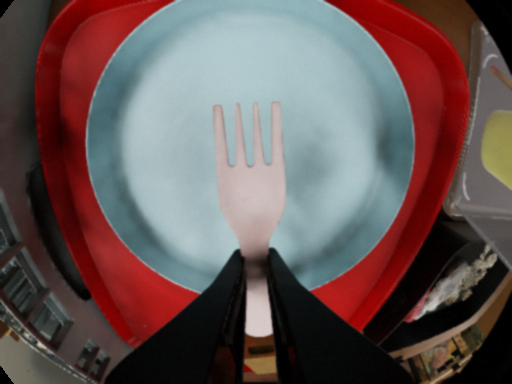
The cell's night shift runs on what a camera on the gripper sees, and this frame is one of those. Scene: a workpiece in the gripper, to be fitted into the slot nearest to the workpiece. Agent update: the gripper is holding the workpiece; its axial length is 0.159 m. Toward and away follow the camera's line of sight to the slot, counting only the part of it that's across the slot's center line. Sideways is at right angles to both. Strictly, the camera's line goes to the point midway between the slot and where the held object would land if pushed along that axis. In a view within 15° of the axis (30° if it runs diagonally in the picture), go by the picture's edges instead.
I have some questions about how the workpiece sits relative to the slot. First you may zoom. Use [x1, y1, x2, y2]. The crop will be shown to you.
[180, 254, 310, 384]
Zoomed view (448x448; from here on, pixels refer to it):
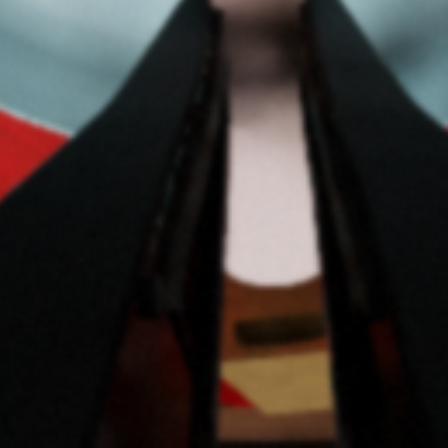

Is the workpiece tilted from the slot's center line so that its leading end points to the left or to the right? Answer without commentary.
left

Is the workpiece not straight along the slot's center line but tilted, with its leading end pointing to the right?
no

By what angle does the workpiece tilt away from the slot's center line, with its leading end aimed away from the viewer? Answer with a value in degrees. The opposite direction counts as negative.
11

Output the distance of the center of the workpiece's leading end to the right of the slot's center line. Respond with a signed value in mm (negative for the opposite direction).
6.2

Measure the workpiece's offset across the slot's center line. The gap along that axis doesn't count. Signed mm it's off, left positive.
-6.2 mm

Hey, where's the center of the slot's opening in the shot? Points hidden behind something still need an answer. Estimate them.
[282, 330]

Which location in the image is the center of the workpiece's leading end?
[276, 280]

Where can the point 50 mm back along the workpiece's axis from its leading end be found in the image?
[269, 175]

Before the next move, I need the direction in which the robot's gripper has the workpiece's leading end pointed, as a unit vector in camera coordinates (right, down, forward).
[0.04, 0.87, 0.49]

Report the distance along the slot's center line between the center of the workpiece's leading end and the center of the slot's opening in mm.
23.1 mm

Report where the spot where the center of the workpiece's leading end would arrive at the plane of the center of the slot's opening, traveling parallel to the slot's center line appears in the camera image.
[302, 316]

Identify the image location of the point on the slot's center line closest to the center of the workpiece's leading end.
[254, 295]
